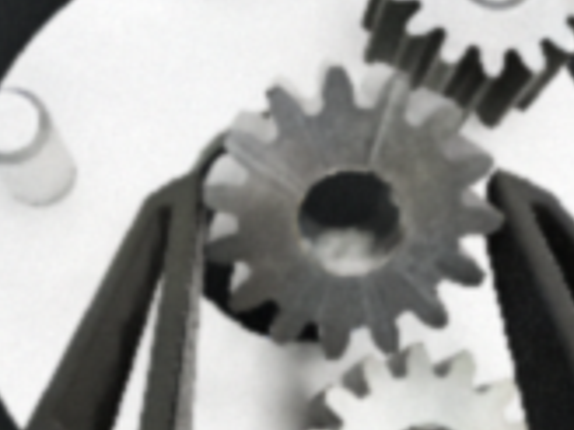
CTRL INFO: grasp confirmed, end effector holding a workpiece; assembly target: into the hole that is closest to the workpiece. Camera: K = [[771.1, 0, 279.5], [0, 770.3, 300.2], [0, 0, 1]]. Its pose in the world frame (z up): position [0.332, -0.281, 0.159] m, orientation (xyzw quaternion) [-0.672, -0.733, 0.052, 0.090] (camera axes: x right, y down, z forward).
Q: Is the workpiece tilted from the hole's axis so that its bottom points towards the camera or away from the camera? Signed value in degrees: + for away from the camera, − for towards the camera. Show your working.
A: Bottom at [339, 186]
20 mm back along its center line: [347, 213]
If it were straight, that would be at [357, 139]
The difference has a component of 65.4 px towards the camera
At about 6.42 px/mm, that's 65.4 / 6.42 = 10.2 mm
Its top leans asin(10.2 / 20) = 31° that way, so its bottom points away from the camera
Answer: 31
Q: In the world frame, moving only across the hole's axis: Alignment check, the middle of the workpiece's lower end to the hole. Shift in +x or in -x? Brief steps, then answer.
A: Move right ≈ -4.6 mm, along [0.25, 0.97, 0.00]
Move away from the camera ≈ 0.6 mm, along [-0.97, 0.25, 0.00]
x: -4.6 × 0.25 + 0.6 × -0.97 = -1.7 mm
Answer: -x
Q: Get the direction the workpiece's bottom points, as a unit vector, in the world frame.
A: [-0.52, 0.03, -0.85]
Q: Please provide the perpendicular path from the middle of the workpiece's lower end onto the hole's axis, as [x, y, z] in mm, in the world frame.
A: [-1.7, -4.3, 0.0]
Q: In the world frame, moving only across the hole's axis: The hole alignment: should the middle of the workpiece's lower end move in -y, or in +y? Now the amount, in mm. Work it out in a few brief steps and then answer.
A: Move right ≈ -4.6 mm, along [0.25, 0.97, 0.00]
Move away from the camera ≈ 0.6 mm, along [-0.97, 0.25, 0.00]
y: -4.6 × 0.97 + 0.6 × 0.25 = -4.3 mm
Answer: 4.3 mm -y
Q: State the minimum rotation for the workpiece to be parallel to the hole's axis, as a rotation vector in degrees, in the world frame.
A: [-2, -31, 0]
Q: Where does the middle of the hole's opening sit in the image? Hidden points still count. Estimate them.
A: [301, 220]
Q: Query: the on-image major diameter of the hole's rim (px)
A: 245
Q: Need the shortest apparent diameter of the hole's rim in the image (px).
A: 233
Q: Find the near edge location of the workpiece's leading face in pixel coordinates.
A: [292, 294]
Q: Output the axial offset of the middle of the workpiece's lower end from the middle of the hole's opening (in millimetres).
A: 26.0
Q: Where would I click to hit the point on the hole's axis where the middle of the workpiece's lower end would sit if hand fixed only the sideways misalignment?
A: [314, 174]
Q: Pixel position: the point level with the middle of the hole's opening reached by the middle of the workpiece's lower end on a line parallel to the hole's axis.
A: [321, 230]
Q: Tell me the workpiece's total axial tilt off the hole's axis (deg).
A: 31
